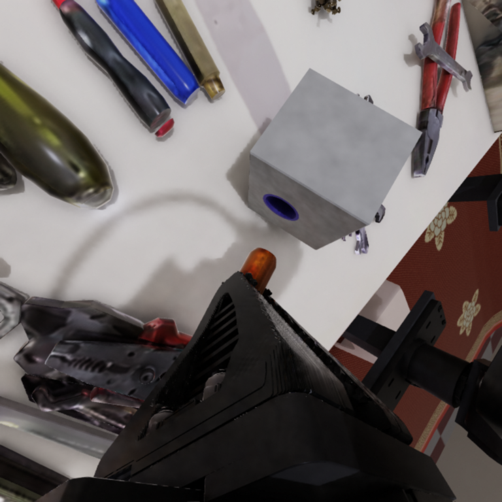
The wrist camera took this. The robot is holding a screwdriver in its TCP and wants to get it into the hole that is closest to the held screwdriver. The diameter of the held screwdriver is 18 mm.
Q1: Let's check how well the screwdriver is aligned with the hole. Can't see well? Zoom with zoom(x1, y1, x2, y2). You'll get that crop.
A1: zoom(230, 170, 340, 280)
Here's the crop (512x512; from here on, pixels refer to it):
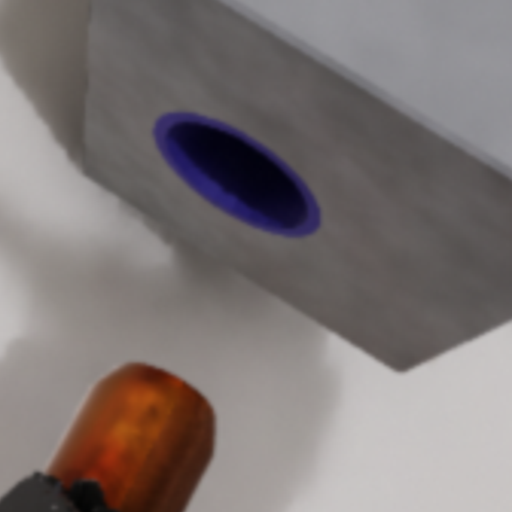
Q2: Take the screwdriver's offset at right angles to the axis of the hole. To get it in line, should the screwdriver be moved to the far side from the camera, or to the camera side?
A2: To the far side from the camera, 8.5 mm.
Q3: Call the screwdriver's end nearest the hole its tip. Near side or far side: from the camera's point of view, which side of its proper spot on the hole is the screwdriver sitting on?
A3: Near side
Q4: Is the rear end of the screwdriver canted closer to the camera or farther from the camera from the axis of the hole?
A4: closer
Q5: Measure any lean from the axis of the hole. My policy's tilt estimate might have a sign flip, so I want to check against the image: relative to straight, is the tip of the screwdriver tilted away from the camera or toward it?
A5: The tip is tilted away from the camera.
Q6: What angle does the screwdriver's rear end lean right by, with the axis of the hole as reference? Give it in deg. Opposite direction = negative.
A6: 4
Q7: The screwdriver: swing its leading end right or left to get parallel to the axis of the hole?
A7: right
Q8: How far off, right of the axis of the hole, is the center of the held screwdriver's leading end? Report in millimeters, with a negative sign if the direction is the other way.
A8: 7.8
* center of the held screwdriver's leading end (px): [164, 396]
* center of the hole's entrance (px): [235, 177]
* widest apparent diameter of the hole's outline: 166 px
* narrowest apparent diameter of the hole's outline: 66 px
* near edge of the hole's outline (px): [252, 146]
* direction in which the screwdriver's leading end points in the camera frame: [0.45, -0.81, 0.38]
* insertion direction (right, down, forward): [0.54, -0.83, 0.14]
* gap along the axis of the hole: 32.7 mm
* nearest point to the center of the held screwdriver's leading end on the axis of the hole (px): [107, 372]
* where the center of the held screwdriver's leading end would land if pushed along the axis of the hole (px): [298, 187]
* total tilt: 14°
